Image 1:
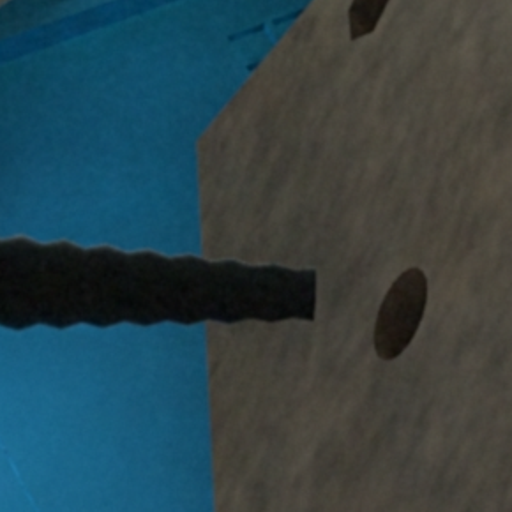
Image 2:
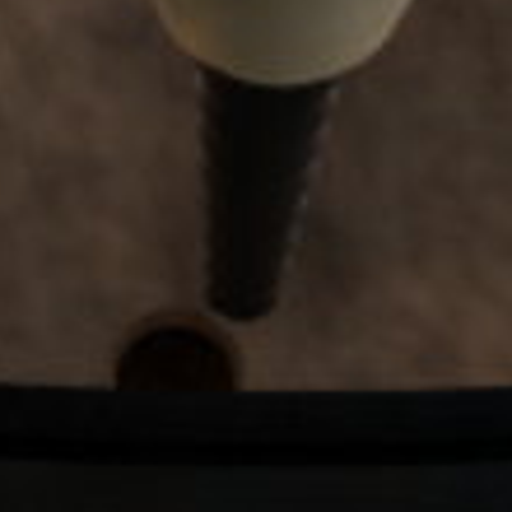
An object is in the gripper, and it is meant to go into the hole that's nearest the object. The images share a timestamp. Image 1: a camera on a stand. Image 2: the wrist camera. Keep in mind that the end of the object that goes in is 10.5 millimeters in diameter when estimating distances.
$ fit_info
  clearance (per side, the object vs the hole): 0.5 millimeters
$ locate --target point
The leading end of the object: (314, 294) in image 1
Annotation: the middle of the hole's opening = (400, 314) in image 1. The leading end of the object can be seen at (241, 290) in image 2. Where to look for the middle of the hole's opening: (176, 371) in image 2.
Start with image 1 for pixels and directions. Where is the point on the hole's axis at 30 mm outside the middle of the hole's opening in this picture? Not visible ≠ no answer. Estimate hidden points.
(176, 227)
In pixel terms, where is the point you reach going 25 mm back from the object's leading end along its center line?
(99, 286)
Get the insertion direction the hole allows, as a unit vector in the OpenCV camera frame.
[0.83, 0.34, 0.43]
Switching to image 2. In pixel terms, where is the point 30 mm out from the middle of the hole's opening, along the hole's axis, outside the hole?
(178, 359)
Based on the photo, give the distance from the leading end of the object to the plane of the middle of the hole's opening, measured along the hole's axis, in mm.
7 mm
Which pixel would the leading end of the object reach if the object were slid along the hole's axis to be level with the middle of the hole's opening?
(239, 295)
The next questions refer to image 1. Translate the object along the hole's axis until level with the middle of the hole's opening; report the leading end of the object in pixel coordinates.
(365, 314)
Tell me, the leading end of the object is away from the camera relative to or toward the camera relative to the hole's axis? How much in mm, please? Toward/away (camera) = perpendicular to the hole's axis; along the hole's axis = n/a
Away, 9 mm
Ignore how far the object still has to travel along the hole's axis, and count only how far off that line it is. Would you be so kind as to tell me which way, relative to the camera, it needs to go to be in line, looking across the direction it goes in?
Toward the camera
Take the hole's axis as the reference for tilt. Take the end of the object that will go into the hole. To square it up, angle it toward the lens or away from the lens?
Away from the lens
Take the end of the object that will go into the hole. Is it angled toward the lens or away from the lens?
Toward the lens
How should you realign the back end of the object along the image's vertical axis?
Tilt it up
